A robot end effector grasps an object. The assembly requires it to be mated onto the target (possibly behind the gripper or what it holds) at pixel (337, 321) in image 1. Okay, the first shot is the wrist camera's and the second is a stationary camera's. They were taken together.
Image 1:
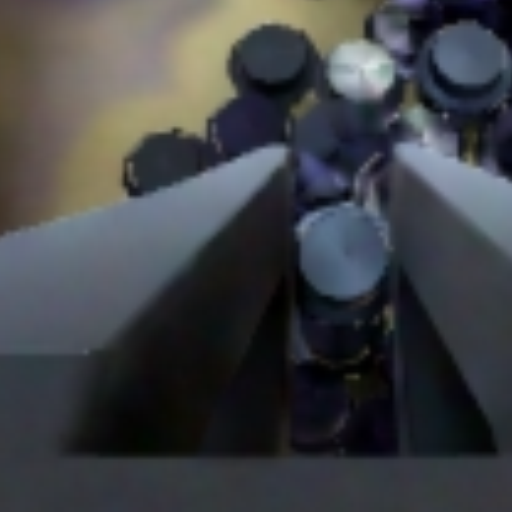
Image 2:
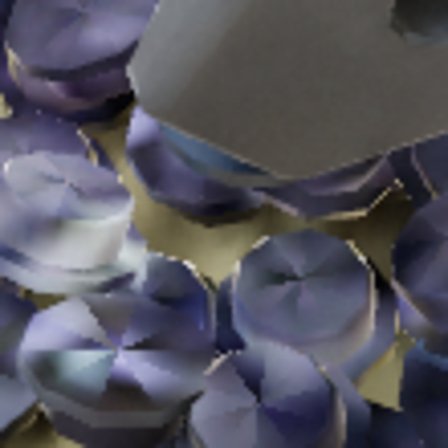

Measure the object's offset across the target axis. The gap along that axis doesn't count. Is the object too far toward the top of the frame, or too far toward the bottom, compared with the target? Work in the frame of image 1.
Too far toward the top
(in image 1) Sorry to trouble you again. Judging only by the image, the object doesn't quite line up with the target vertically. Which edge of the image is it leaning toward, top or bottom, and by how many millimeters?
Top, 1.5 mm
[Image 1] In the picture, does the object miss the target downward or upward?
It misses upward in the picture.
